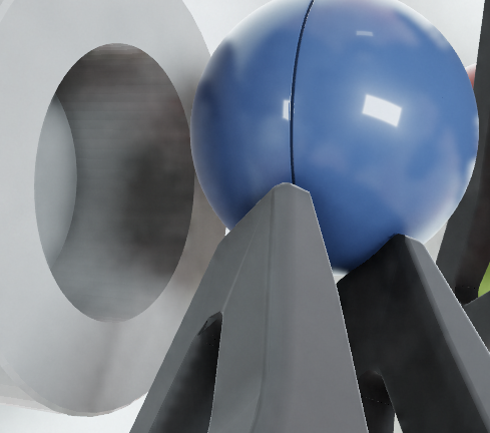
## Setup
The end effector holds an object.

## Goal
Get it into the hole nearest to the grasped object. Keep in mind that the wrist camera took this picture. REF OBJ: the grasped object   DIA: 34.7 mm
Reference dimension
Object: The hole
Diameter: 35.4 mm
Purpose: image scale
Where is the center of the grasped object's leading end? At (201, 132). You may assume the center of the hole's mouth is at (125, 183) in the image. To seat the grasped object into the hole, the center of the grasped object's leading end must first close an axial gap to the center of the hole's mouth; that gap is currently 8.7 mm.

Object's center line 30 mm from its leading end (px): (437, 132)
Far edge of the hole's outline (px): (194, 182)
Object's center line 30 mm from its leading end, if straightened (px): (430, 134)
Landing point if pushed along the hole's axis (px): (143, 132)
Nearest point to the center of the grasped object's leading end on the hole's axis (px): (184, 186)
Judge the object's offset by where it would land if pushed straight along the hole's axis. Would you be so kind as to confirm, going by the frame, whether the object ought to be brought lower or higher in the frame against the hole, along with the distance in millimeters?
Lower, 6.7 mm
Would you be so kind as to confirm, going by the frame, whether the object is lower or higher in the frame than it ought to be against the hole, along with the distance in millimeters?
Higher, 6.7 mm
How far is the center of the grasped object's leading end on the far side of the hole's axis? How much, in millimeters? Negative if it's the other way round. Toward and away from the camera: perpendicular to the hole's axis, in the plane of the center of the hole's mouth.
4.1
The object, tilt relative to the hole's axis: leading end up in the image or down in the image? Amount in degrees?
Down, 0.6°
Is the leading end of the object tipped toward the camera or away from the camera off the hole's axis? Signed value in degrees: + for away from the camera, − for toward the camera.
-6.5
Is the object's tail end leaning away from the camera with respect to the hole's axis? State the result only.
Yes
